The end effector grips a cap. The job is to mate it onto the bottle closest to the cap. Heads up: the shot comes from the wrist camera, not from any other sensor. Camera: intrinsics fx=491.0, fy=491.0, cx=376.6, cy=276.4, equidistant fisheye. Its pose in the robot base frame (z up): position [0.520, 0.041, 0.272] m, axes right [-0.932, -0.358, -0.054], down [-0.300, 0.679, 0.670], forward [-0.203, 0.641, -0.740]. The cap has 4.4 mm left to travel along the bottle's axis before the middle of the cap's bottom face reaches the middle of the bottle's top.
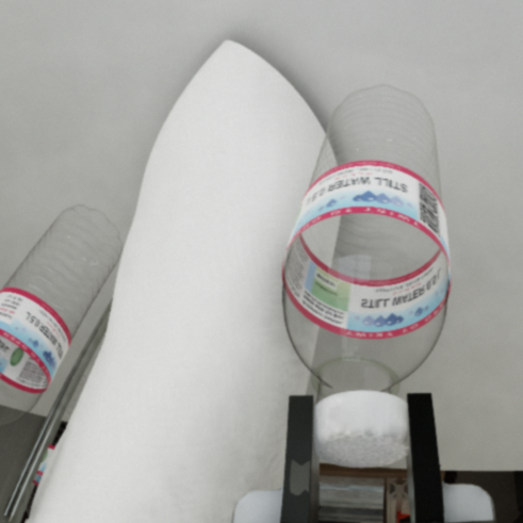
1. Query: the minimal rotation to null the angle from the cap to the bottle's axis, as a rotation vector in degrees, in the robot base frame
[3, 6, 0]

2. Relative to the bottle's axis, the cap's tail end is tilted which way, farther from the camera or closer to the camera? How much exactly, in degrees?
Farther, 4.9°

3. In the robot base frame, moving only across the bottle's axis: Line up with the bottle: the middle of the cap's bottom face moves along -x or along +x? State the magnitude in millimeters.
+x, 1 mm

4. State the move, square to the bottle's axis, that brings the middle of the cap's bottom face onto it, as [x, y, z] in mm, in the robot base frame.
[0.7, 7.5, 0.0]

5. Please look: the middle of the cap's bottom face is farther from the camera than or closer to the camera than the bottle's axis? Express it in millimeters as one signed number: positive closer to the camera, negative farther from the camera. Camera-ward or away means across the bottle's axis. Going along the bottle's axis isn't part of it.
7

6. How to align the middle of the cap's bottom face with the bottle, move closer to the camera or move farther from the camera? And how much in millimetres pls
Farther, 7 mm

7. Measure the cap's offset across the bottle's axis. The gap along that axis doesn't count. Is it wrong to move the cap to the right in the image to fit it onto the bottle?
Yes

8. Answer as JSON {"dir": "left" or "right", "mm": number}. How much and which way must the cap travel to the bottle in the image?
{"dir": "left", "mm": 3}

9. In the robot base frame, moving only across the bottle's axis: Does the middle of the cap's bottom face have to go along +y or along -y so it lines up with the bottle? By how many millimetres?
+y, 8 mm

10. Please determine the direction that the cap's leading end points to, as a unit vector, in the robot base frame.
[0.11, -0.06, -0.99]

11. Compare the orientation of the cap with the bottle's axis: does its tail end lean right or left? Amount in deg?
Right, 5.1°

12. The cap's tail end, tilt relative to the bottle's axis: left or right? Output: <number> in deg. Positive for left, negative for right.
-5.1
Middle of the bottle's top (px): [352, 412]
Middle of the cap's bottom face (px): [362, 413]
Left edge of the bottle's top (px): [315, 408]
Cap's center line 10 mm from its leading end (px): [362, 446]
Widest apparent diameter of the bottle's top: 75 px
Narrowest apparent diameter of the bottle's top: 39 px
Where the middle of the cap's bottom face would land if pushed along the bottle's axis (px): [363, 401]
